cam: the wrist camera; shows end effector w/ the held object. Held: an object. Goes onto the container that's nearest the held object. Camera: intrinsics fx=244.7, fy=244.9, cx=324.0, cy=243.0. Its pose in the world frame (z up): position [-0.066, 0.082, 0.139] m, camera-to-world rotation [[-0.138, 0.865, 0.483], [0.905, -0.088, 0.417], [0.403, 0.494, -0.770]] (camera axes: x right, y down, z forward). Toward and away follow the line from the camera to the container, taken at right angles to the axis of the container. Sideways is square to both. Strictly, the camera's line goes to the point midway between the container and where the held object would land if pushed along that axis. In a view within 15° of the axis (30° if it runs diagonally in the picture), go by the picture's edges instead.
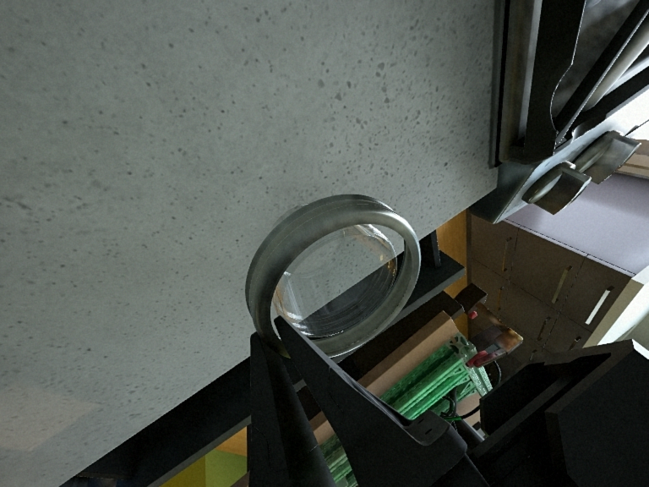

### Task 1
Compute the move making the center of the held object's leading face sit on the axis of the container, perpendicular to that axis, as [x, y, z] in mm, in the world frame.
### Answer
[20.7, 14.9, 0.0]
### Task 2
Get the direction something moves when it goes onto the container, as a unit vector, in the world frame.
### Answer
[0.00, 0.00, -1.00]
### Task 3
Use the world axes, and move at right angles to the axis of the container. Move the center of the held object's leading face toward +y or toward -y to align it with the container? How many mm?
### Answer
14.9 mm +y
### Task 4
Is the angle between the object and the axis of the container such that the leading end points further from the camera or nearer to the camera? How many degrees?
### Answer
2.2° further
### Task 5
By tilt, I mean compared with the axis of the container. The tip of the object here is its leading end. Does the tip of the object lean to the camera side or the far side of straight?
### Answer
It leans to the far side, by 2.2°.
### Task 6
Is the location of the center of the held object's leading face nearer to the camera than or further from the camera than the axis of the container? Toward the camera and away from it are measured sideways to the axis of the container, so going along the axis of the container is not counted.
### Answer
nearer
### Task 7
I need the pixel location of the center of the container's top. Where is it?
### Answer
(343, 290)
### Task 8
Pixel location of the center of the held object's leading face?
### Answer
(334, 277)
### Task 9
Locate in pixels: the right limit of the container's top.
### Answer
(396, 251)
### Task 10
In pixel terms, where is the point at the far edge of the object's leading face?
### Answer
(364, 318)
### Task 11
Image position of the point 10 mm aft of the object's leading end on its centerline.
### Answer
(343, 289)
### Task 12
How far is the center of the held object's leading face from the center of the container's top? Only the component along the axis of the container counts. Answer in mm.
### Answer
10.8 mm
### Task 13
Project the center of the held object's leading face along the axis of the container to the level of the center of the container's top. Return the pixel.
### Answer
(326, 266)
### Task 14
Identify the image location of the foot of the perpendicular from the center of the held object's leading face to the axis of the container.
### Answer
(351, 302)
